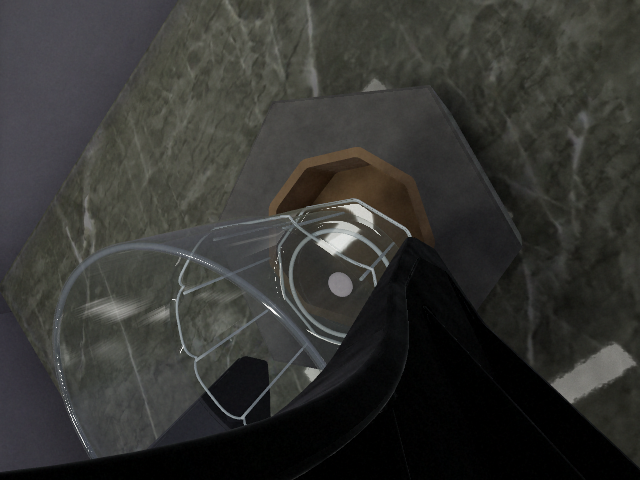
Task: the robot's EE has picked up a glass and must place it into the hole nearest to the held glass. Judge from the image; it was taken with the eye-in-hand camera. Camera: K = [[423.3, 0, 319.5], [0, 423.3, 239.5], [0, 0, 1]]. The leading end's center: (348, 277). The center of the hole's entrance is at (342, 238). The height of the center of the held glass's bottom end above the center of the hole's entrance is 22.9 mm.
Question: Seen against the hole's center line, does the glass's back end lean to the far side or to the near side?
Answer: far side
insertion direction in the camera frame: [0.42, -0.09, 0.90]
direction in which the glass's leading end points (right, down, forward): [0.43, -0.28, 0.86]
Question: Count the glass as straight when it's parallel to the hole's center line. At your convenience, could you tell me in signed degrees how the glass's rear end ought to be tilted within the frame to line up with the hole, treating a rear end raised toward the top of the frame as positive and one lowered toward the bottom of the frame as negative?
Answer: +10.2°
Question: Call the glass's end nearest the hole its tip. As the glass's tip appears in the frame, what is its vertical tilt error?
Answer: Tip tilted up
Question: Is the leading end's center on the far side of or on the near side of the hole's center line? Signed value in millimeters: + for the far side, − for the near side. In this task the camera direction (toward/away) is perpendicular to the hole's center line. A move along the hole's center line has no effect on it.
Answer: -6
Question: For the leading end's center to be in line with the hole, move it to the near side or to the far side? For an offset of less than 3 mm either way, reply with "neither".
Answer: far side
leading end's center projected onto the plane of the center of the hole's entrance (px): (366, 268)
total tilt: 11.5°
